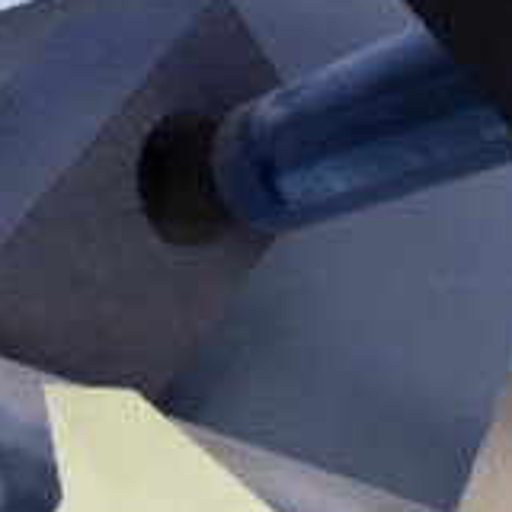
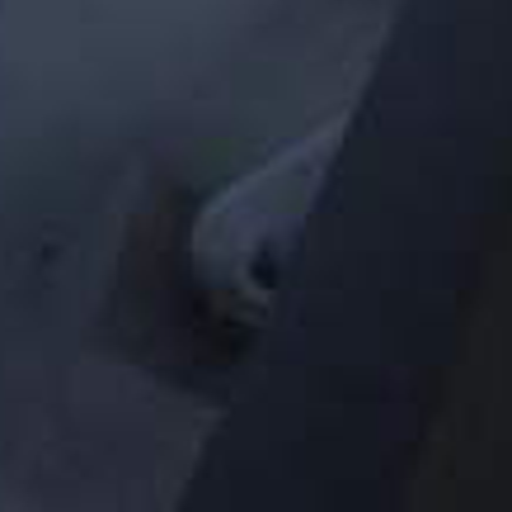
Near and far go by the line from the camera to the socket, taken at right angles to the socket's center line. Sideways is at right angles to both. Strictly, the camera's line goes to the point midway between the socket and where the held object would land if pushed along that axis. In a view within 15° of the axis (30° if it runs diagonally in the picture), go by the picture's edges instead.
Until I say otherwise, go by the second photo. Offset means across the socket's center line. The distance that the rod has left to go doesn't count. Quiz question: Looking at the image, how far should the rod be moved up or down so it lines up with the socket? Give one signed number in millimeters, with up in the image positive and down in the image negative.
-7.0 mm

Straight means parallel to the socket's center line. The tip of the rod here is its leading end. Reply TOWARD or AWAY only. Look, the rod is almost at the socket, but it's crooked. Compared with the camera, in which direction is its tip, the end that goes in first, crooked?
AWAY

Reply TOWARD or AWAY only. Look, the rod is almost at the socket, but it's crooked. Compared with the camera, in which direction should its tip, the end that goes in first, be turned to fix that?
TOWARD

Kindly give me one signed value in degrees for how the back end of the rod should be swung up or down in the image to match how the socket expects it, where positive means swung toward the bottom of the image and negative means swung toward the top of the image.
-8.7°

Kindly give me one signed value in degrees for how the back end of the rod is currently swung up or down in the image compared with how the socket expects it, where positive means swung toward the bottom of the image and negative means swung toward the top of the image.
+8.7°

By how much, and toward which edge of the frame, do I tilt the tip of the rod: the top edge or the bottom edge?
8.7° toward the bottom edge
